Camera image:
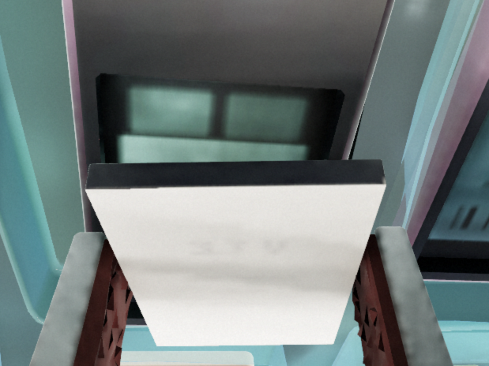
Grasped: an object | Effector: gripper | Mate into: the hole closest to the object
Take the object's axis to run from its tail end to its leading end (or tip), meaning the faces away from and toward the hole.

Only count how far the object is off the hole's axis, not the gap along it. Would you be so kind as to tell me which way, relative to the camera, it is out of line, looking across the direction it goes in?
Toward the camera
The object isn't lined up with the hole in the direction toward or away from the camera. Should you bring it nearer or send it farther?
Farther
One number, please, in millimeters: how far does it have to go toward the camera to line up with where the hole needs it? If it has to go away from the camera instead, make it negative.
-1.9 mm
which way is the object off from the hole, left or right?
right
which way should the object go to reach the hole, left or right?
left
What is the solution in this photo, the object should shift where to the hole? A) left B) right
A
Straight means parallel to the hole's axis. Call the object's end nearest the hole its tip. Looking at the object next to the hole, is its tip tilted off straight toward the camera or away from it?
Its tip is tilted off toward the camera.
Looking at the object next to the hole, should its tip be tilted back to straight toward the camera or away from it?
Its tip should be tilted back away from the camera.
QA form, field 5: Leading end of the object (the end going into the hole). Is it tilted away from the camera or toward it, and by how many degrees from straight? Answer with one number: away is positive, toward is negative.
-15°
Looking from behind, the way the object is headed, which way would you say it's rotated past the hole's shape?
Counterclockwise.
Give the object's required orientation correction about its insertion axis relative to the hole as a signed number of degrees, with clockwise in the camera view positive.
8°
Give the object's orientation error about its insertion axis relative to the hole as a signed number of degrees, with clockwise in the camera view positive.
-8°
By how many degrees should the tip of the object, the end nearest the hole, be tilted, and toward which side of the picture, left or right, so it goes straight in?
3° to the left
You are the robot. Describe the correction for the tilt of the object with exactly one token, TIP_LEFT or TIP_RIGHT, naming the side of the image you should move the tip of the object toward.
TIP_LEFT
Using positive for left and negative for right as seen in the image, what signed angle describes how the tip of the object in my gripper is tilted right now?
-3°
